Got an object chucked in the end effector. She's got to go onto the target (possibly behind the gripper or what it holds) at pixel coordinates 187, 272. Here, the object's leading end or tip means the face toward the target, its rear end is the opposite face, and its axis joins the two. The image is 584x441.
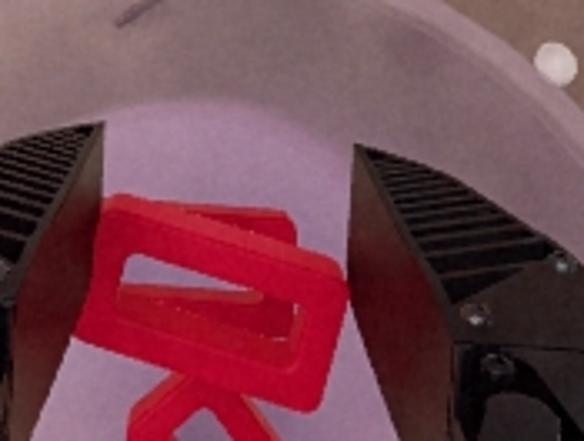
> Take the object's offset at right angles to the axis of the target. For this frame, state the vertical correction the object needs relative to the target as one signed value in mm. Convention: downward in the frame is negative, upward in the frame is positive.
-3.2 mm
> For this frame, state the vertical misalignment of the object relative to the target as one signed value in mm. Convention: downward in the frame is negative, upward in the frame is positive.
+3.2 mm
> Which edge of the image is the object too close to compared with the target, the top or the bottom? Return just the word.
top
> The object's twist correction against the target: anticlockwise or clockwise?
The twist correction is anticlockwise.
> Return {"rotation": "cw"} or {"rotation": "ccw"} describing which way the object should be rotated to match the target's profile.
{"rotation": "ccw"}
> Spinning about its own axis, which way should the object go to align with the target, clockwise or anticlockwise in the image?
It should go anticlockwise.
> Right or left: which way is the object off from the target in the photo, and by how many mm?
Right, 4.0 mm
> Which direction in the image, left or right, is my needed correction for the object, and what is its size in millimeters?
Left, 4.0 mm
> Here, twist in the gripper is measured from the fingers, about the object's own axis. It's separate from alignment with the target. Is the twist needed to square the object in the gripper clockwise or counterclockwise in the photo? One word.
counterclockwise
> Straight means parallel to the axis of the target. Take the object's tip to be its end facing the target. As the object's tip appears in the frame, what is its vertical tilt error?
Tip tilted up
